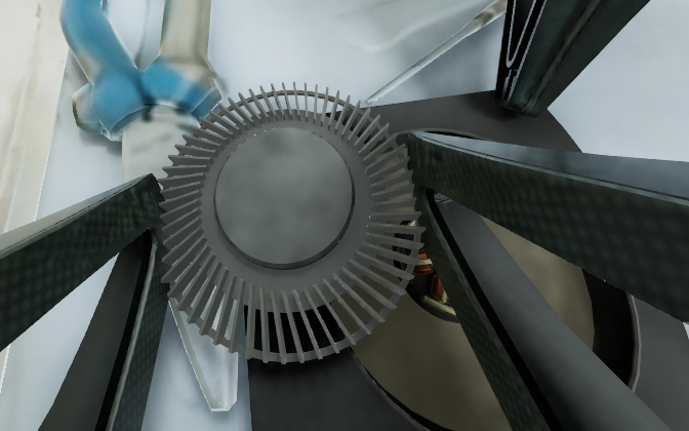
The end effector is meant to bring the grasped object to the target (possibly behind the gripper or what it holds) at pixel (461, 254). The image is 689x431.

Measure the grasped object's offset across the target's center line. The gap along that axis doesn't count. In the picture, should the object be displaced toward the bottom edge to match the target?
Yes

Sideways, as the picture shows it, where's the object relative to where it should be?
Too far left

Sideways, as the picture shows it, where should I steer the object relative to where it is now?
Further right

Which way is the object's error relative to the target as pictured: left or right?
Left
